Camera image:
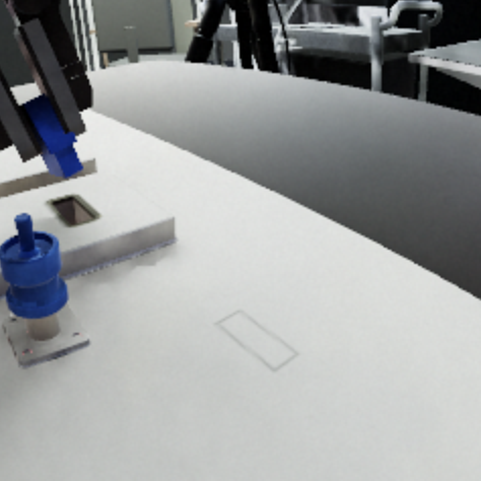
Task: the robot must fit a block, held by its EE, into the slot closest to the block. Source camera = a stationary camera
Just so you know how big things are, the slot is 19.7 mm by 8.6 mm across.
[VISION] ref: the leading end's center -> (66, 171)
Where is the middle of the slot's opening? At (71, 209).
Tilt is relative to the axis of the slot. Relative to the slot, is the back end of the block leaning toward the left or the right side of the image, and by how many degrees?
Toward the left side, 17 degrees
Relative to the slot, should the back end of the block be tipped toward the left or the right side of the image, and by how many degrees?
Toward the right side, 17 degrees
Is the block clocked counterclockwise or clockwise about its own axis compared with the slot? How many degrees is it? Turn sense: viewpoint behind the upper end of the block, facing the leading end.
counterclockwise, 2°
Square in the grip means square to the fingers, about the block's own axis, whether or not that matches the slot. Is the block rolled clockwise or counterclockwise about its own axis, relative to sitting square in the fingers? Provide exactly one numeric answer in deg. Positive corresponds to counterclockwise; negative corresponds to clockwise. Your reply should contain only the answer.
11
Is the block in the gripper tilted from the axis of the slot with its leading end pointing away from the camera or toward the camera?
toward
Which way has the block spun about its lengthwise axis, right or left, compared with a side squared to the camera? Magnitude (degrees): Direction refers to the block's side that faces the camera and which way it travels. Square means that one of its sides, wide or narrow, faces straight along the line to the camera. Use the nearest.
right, 14°
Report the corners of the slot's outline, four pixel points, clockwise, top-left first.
(50, 202), (73, 196), (95, 217), (70, 224)
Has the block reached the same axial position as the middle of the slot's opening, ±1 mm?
no
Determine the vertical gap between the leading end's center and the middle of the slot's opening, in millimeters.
13.3 mm
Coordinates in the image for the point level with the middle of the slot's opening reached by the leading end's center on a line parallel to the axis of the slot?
(71, 209)
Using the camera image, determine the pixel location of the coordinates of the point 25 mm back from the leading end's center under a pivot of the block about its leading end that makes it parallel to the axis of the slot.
(55, 95)
